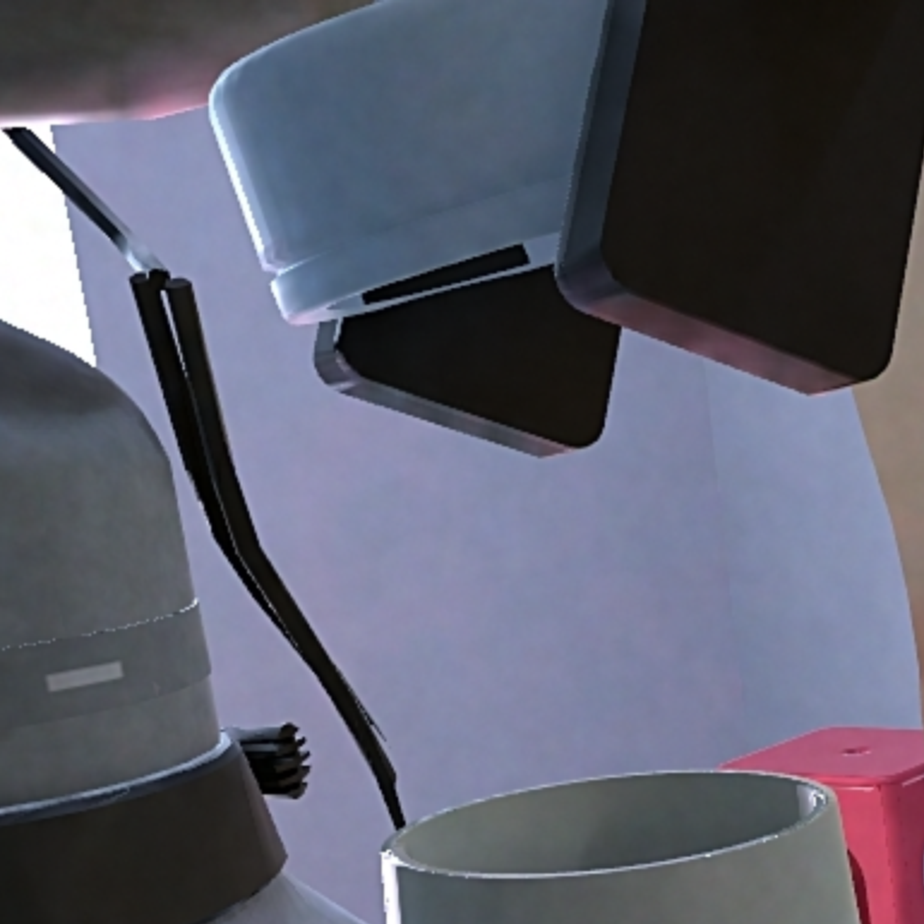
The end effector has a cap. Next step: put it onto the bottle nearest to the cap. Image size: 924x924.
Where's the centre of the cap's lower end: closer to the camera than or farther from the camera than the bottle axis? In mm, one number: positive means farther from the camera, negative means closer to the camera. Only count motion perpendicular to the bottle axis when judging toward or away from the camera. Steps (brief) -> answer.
Lower end at (555, 249), bottle at (613, 819)
Gap along the axis ≈ 39.4 mm
Pushed straight on, it lands at (625, 781)
Its miss has a component of 37.1 px farther from the camera
Scale that way ≈ 2.82 px/mm
Offset = 37.1 / 2.82 = 13.2 mm
Answer: +13.2
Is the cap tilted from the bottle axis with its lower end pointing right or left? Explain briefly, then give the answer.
Lower end at (555, 249)
10 mm back along its center line: (506, 107)
If it were straight, that would be at (535, 102)
The difference has a component of 30.1 px left
At about 14.49 px/mm, that's 30.1 / 14.49 = 2.1 mm
Its back end leans asin(2.1 / 10) = 12° that way, so its lower end points right
Answer: Right
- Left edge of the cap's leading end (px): (287, 326)
